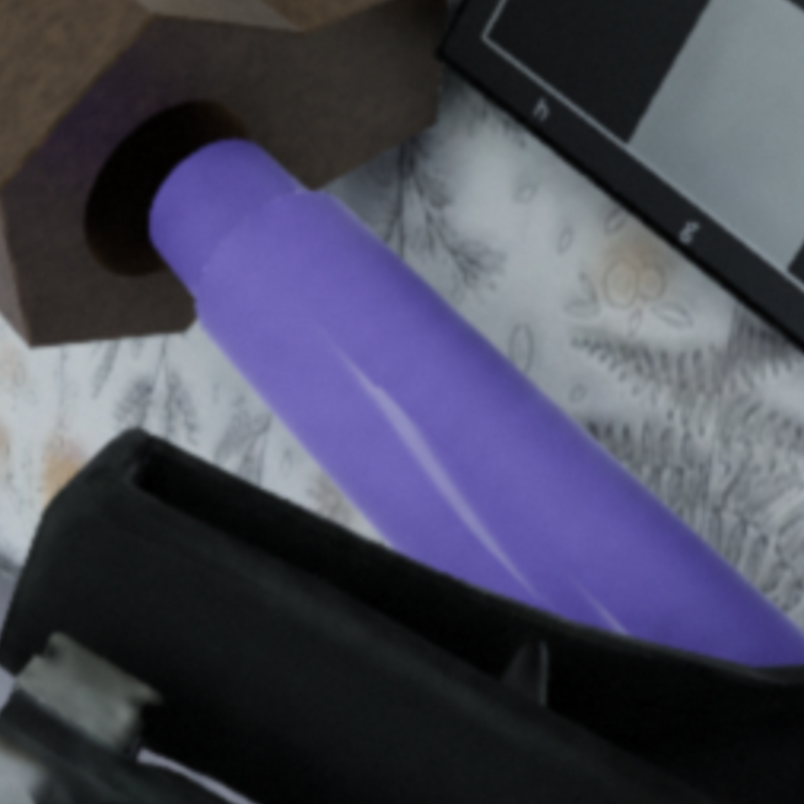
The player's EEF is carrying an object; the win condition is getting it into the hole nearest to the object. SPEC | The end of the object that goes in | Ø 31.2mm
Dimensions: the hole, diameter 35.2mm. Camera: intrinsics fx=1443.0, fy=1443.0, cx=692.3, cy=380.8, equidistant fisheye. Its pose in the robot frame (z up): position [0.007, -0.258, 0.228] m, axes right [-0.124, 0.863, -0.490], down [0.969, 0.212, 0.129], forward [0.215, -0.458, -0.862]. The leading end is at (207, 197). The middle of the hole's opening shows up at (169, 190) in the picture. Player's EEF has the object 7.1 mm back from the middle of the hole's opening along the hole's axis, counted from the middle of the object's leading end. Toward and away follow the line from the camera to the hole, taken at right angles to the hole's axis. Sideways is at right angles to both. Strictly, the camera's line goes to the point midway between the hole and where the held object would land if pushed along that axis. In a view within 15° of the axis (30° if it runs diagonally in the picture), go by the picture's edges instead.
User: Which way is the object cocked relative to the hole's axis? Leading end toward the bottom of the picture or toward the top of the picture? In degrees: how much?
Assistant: 4° up

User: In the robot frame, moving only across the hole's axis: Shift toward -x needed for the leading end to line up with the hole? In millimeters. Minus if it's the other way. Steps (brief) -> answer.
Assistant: Move toward the bottom of the picture ≈ 3.5 mm, along [0.78, -0.34, 0.53]
Move further from the camera ≈ -0.5 mm, along [0.49, -0.21, -0.85]
x: 3.5 × 0.78 + -0.5 × 0.49 = 2.5 mm
Answer: -2.5

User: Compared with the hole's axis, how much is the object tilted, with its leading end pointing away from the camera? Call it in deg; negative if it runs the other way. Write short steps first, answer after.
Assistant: If it were straight, the object would be seen about 51° from end-on
It's seen about 51° from end-on
Its tail end leans 51 - 51 = 0°
Answer: 0

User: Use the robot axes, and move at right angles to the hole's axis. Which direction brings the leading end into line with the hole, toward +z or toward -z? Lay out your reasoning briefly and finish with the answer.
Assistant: Move toward the bottom of the picture ≈ 3.5 mm, along [0.78, -0.34, 0.53]
Move further from the camera ≈ -0.5 mm, along [0.49, -0.21, -0.85]
z: 3.5 × 0.53 + -0.5 × -0.85 = 2.3 mm
Answer: +z

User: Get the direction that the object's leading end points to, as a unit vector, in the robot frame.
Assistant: [-0.45, -0.89, -0.04]

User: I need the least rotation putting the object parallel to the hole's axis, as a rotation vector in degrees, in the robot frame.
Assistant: [-2, 1, 3]

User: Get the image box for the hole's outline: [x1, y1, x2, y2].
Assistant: [84, 100, 250, 276]

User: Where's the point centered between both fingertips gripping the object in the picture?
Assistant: (796, 749)

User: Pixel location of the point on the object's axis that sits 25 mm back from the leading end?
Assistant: (289, 284)

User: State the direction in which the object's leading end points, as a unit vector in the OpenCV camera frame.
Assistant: [-0.70, -0.63, 0.35]

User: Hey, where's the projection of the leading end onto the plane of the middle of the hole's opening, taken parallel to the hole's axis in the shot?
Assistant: (184, 176)
